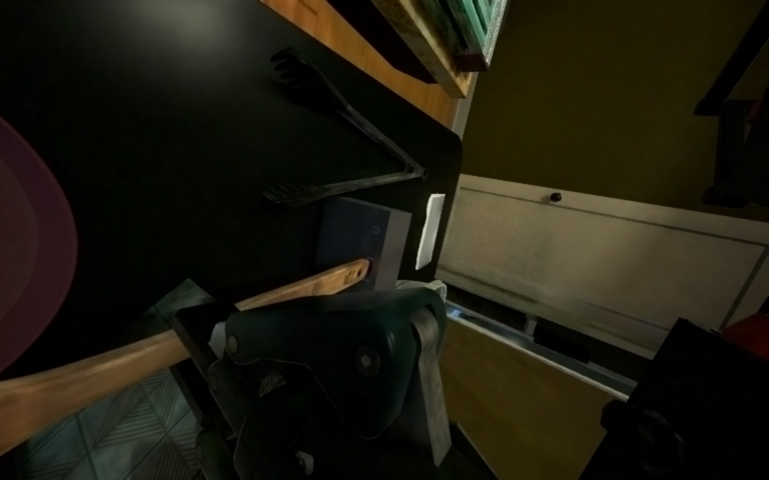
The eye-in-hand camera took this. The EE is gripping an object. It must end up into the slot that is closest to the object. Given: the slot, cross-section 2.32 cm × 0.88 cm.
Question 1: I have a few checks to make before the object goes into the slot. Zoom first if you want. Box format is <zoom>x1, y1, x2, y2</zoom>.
<zoom>290, 210, 400, 320</zoom>
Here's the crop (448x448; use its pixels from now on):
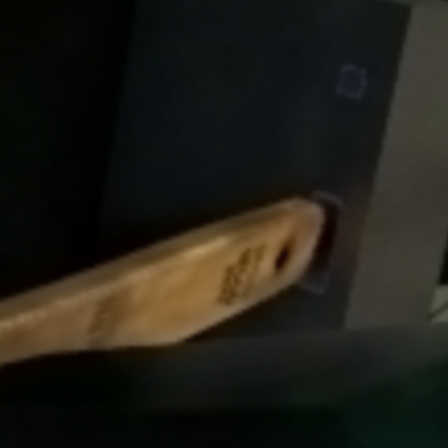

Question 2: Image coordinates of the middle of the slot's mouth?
(318,242)

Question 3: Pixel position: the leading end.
(307,234)

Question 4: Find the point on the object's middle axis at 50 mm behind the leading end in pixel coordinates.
(203,279)

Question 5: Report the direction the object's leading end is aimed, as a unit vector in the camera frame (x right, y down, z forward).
[0.36, -0.09, 0.93]

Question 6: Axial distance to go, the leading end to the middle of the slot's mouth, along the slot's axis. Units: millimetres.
5.4 mm

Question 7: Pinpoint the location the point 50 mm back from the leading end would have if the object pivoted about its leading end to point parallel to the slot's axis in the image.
(162,266)

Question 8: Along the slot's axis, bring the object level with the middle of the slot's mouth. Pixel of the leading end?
(320,232)

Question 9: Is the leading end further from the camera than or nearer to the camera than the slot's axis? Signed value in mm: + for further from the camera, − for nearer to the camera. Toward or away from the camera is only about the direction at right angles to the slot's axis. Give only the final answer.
-1.2

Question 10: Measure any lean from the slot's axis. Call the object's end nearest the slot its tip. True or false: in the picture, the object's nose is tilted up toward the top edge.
True

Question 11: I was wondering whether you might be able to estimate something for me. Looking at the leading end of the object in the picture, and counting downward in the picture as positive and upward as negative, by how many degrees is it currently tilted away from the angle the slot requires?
-5°

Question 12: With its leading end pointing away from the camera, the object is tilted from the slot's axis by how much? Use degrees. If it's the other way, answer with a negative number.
11

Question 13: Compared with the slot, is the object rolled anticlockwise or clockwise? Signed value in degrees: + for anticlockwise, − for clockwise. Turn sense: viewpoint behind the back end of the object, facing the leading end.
-6

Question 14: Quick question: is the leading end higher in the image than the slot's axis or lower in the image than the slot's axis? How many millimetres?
Higher, 2.6 mm

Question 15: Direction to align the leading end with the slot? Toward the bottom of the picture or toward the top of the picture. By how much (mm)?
Down, 2.6 mm
